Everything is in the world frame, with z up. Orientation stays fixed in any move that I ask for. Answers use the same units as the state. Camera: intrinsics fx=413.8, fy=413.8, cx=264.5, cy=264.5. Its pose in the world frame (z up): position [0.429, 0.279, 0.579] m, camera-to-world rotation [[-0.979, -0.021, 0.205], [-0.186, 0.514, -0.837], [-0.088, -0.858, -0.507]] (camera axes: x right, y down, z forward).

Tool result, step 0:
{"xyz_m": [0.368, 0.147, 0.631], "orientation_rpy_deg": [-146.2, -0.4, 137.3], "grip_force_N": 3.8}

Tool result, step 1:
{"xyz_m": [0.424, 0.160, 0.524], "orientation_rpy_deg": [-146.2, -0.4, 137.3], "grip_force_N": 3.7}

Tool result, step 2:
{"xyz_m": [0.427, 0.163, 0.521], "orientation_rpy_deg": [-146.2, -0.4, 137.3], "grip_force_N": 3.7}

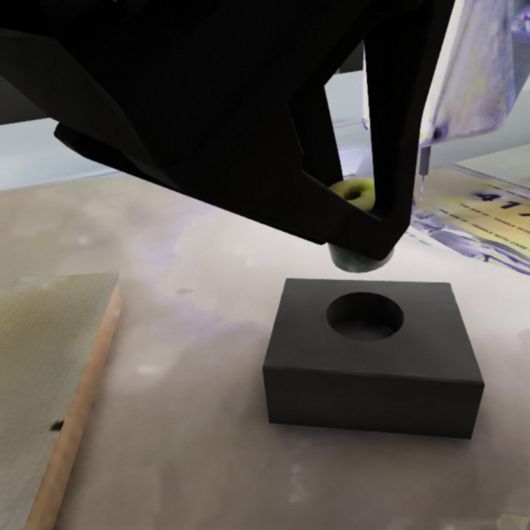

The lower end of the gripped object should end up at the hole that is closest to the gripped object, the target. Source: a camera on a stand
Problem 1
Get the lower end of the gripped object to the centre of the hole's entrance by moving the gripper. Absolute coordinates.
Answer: [0.426, 0.165, 0.498]
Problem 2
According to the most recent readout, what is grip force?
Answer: 3.7 N
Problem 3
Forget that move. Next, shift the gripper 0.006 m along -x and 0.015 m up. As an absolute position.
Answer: [0.421, 0.163, 0.536]
